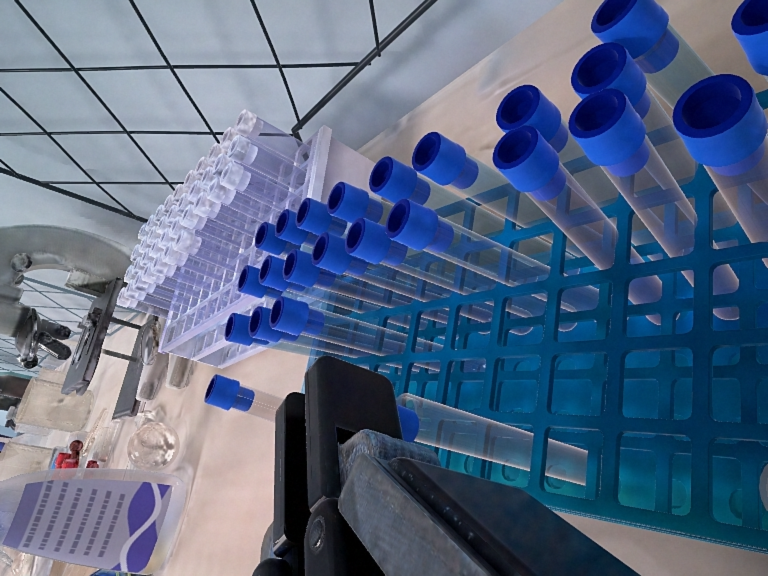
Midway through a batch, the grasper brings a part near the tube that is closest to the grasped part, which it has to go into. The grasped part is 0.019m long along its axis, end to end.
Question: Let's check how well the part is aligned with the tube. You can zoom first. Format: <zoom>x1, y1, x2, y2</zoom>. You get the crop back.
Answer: <zoom>360, 380, 490, 510</zoom>
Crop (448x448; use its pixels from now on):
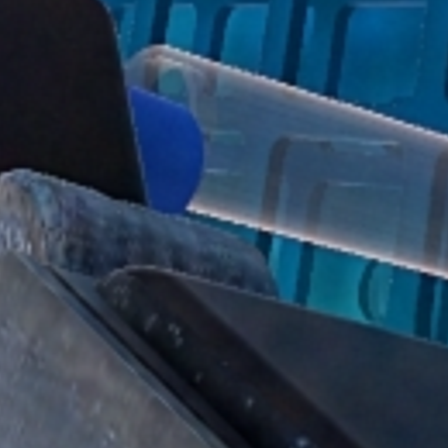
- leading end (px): (170, 173)
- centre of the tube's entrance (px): (146, 119)
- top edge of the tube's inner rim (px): (162, 57)
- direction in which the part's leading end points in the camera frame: [0.84, 0.40, 0.37]
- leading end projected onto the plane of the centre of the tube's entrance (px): (187, 177)
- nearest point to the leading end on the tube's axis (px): (130, 114)
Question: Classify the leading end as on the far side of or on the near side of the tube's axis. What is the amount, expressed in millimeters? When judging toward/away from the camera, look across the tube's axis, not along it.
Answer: 6 mm to the near side
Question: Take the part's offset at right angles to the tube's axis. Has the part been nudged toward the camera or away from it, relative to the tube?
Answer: Toward it
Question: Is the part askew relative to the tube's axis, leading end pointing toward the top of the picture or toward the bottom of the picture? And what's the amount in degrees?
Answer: 4° down
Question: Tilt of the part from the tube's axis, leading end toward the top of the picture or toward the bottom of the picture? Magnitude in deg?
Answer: 4° down
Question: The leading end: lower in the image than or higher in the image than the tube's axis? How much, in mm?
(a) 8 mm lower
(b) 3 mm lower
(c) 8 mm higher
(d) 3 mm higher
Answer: b
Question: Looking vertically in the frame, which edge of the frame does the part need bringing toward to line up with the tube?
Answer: The top edge
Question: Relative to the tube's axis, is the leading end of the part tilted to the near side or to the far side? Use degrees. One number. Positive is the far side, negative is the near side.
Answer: -10
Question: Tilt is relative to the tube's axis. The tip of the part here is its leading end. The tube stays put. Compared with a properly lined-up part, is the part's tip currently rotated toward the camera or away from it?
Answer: The tip is rotated 10° toward the camera.
